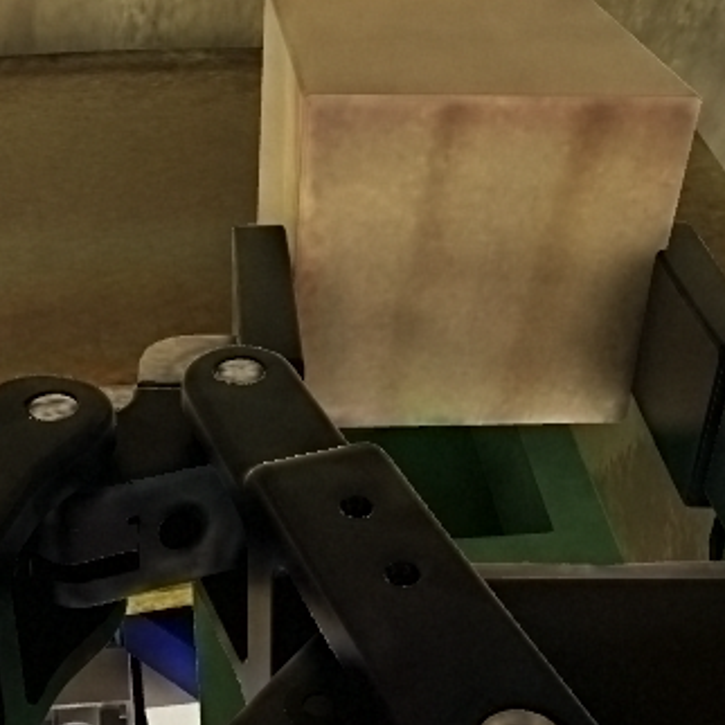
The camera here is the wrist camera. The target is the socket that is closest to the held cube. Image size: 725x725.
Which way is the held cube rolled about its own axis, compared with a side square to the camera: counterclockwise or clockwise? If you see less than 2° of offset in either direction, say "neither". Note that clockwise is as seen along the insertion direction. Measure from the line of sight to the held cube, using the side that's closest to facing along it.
Counterclockwise
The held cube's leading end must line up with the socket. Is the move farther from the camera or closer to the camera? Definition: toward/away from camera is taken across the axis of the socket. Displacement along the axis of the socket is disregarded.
Farther
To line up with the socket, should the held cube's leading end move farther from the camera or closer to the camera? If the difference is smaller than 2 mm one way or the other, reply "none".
Farther
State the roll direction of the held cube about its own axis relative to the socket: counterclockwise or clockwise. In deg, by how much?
0°
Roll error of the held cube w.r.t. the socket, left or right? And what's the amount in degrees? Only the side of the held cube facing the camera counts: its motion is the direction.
0°
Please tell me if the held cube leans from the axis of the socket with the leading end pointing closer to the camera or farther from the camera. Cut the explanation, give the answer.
Closer
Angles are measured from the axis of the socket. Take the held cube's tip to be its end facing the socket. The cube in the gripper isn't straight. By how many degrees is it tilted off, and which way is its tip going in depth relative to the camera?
9°, tip toward the camera
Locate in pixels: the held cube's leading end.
(423, 334)
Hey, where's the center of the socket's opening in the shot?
(380, 433)
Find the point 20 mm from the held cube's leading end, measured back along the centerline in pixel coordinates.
(437, 213)
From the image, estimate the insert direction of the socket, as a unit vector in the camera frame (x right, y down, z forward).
[0.00, 0.73, 0.68]
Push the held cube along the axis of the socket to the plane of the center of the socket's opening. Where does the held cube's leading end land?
(407, 478)
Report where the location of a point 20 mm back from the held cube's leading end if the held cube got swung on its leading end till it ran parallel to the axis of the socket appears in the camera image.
(435, 223)
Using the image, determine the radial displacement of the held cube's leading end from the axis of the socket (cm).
1.21
